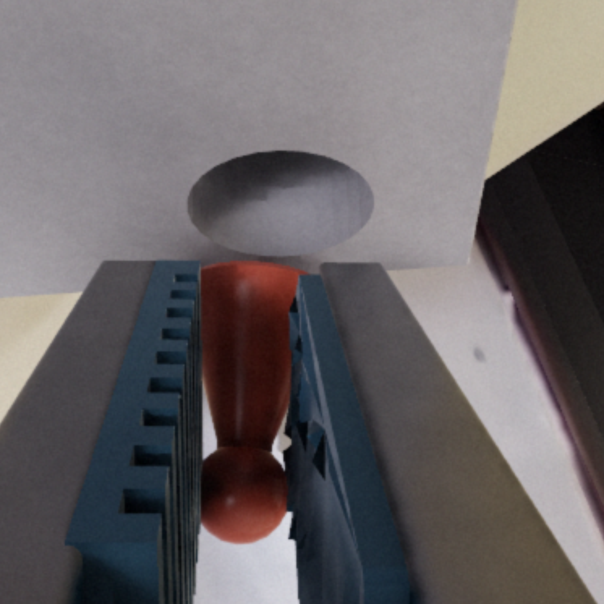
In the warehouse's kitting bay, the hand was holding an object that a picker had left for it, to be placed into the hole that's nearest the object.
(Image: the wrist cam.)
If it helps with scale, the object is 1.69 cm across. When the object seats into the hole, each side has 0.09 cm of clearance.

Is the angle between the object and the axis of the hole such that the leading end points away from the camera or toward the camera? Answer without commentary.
Toward
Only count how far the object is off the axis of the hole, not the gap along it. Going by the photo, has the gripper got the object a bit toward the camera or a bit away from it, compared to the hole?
A bit away from the camera, 9.1 mm.
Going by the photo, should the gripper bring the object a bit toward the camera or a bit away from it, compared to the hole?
A bit toward the camera, 9.1 mm.
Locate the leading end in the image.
(256, 291)
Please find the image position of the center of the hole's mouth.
(280, 209)
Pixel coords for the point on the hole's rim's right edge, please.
(373, 208)
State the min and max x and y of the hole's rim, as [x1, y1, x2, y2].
[187, 150, 373, 256]
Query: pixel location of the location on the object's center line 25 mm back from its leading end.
(237, 529)
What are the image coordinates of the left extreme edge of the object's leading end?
(178, 287)
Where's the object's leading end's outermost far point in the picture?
(258, 319)
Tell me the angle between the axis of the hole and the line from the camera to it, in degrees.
56°
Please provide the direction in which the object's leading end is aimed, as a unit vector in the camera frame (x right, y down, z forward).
[0.08, -0.93, 0.36]
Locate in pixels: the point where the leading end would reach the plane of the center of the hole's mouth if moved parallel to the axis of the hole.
(256, 255)
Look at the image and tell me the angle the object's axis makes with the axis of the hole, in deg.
7°
